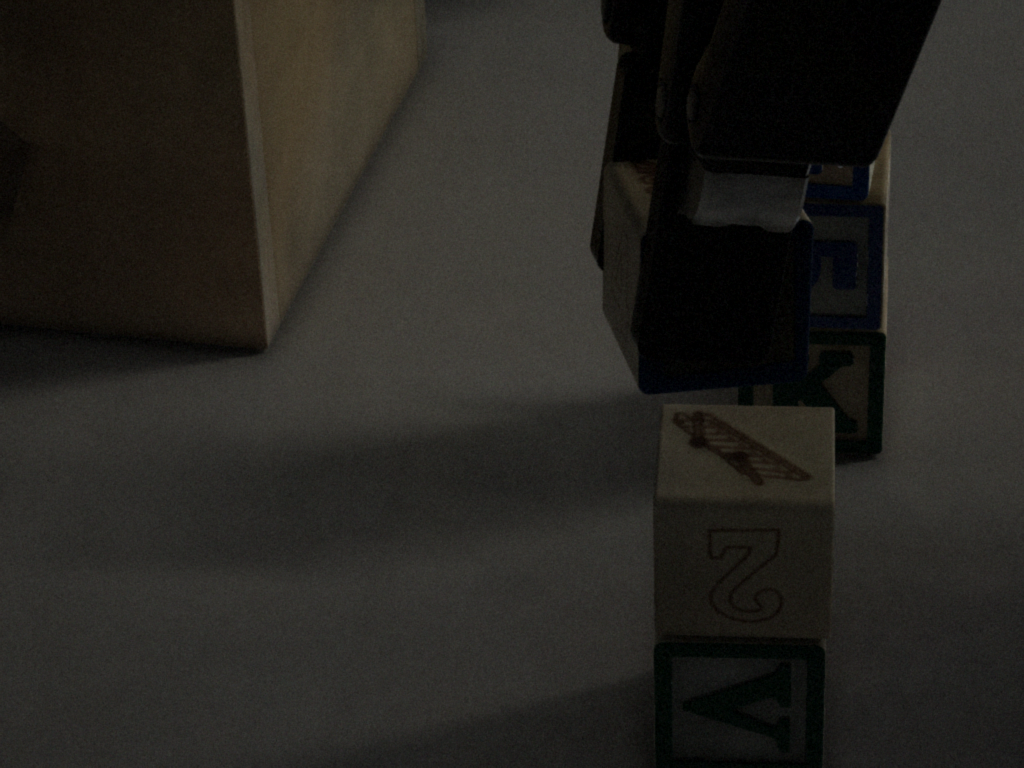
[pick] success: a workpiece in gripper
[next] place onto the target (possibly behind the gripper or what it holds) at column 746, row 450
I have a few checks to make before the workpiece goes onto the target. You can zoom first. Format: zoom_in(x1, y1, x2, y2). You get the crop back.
zoom_in(530, 200, 970, 640)
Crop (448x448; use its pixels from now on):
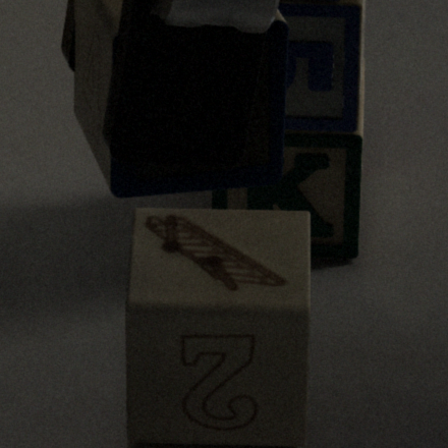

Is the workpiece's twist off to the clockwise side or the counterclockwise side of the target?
counterclockwise

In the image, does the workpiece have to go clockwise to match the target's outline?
Yes.

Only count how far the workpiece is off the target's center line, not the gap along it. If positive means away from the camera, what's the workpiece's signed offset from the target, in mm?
-1.7 mm

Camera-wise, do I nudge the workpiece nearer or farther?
farther

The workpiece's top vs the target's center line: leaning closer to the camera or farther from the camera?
farther

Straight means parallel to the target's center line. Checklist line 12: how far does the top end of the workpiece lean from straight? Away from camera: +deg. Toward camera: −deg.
7°

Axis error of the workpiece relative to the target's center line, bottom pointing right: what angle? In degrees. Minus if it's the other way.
-1

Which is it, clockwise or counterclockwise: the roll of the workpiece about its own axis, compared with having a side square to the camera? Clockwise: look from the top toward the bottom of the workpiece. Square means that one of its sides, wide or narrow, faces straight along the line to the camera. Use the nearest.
counterclockwise

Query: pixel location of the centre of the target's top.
[219, 255]

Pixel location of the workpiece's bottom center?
[175, 151]

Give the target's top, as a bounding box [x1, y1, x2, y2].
[123, 203, 312, 309]

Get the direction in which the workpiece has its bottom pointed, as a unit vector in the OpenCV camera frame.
[0.01, 0.89, 0.46]

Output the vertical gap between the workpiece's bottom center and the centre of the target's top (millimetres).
21.7 mm

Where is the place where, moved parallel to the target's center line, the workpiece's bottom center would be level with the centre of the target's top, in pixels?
[176, 260]

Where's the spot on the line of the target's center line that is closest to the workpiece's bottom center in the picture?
[220, 146]
